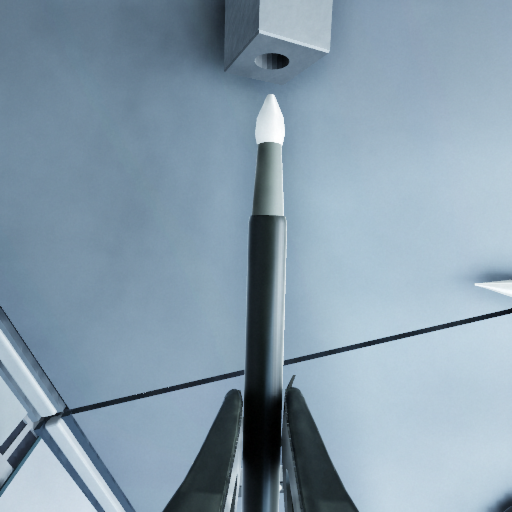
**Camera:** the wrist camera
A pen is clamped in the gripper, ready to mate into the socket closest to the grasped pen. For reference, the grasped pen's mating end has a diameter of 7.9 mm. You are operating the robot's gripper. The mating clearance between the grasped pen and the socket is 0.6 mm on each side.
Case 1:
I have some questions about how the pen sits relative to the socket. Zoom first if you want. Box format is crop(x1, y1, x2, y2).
crop(160, 0, 350, 190)
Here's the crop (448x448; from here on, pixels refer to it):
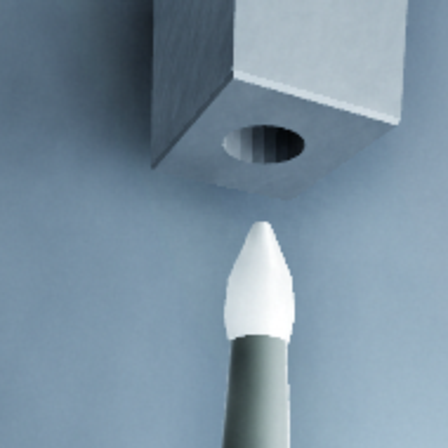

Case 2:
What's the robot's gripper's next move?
Swing the pen's tail end 4° away from the camera, pivoting on its leading end. Then guide it straight in.

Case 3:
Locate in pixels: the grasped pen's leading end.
(261, 225)

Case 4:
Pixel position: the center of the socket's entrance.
(263, 145)

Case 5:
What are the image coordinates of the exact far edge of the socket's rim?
(263, 163)

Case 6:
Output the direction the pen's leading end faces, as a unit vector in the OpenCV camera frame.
[0.02, -1.00, -0.06]

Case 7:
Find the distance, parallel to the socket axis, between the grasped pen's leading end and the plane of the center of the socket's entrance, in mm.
8.6 mm

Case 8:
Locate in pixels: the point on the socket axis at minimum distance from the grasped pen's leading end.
(260, 226)

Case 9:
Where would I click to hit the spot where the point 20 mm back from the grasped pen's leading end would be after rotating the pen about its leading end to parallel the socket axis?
(255, 406)

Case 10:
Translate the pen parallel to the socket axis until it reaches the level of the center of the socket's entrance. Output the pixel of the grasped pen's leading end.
(264, 144)
